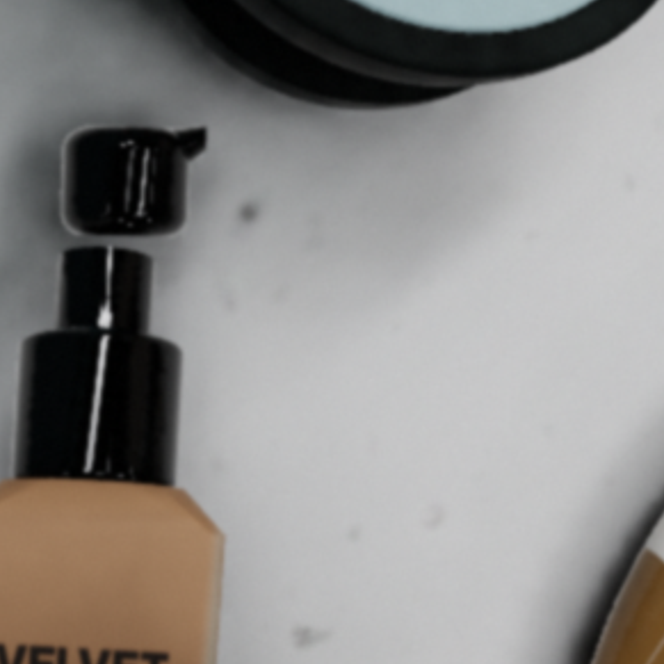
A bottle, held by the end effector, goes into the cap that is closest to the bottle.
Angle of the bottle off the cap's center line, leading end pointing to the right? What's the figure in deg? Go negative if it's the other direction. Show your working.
Leading end at x=106, y=259
30 mm back along its center line: x=93, y=513
If it were straight, that would be at x=99, y=507
The difference has a component of 5.7 px to the left
At about 8.49 px/mm, that's 5.7 / 8.49 = 0.7 mm
Its rear end leans asin(0.7 / 30) = 1° that way, so its leading end points to the right
=> 1
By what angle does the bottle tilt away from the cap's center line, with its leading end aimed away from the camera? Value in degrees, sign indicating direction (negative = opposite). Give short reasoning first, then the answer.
If it were straight, the bottle would be seen about 91° from end-on
It's seen about 75° from end-on
Its rear end leans 91 - 75 = 16° nearer to the camera, so its leading end points further from the camera
=> 16
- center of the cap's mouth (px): x=123, y=235
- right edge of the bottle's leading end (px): x=155, y=262
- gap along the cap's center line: 2.9 mm
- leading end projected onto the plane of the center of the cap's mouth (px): x=107, y=234
